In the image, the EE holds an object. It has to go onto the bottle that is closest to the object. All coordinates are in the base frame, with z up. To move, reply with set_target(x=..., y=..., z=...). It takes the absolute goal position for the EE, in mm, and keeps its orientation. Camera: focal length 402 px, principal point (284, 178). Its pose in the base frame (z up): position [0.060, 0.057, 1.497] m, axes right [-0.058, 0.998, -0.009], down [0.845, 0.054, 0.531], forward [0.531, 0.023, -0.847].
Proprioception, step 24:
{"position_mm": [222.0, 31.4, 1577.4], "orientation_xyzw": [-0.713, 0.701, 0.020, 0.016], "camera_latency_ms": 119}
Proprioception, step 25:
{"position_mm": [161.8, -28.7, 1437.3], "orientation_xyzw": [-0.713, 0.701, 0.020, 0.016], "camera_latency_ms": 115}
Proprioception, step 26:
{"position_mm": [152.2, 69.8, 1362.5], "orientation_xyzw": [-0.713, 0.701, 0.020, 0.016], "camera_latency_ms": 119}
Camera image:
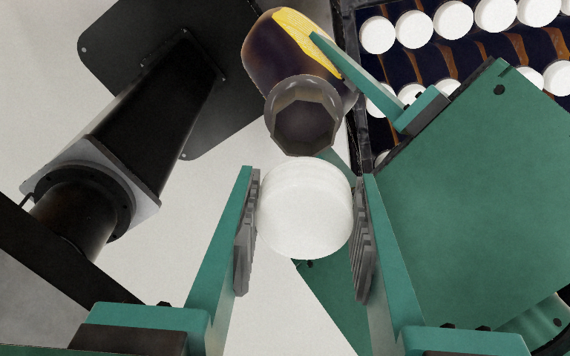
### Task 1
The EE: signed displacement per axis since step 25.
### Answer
[-9.6, 98.5, -74.8]
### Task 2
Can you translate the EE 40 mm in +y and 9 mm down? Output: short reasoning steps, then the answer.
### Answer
Now at [152.2, 69.8, 1362.5]
Move by [0.0, 40.0, -9.0]
x: 152.2 + 0.0 = 152.2
y: 69.8 + 40.0 = 109.8
z: 1362.5 - 9.0 = 1353.5
So: set_target(x=152.2, y=109.8, z=1353.5)
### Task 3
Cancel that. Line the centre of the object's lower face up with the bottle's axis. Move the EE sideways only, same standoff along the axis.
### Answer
set_target(x=137.5, y=69.0, z=1362.5)
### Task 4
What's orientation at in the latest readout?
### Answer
[-0.713, 0.701, 0.020, 0.016]
